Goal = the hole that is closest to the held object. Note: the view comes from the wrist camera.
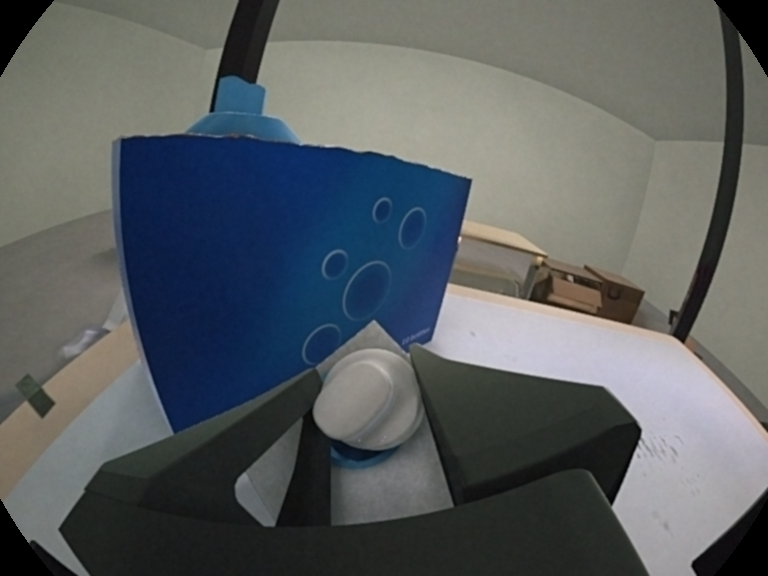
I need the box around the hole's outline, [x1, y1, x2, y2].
[309, 368, 402, 461]
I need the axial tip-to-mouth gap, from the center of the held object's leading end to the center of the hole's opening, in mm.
1.2 mm
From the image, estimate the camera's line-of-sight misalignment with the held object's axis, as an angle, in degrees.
15.8°
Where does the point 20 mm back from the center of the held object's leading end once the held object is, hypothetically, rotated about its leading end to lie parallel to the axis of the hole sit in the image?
(363, 390)
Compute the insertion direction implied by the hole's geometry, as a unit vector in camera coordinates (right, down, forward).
[0.19, 0.54, 0.82]
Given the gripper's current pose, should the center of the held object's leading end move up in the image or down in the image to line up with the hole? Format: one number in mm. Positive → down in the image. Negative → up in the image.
3.4
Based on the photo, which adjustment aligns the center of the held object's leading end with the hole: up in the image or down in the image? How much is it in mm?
down, 3.4 mm
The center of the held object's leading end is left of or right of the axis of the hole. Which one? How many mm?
right, 9.1 mm
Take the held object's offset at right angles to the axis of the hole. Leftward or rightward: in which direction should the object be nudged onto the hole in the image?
Leftward
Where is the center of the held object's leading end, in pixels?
(377, 403)
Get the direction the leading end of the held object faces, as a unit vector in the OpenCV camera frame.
[0.19, 0.52, 0.83]
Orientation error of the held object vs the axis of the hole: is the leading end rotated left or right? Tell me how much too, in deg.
0.0°
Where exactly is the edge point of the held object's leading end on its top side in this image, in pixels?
(377, 360)
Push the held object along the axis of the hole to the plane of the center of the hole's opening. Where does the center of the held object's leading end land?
(378, 404)
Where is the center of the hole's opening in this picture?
(353, 413)
